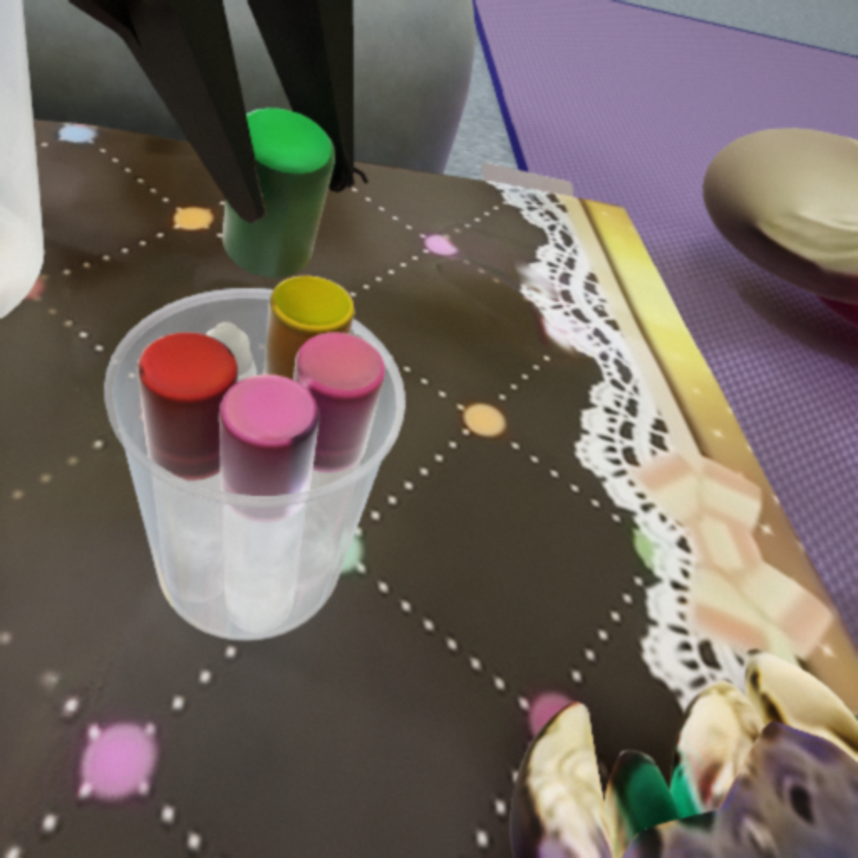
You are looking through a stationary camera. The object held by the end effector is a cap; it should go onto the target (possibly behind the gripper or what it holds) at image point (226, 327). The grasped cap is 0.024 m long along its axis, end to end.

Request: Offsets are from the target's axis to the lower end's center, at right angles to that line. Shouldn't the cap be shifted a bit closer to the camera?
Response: Yes
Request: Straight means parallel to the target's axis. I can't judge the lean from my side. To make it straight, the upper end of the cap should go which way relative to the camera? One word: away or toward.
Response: away
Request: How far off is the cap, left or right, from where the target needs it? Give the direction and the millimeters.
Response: 7.1 mm right
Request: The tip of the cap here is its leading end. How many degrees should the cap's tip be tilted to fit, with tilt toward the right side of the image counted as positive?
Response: 4°
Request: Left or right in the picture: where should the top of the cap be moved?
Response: Left
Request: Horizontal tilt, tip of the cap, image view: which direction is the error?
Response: Left
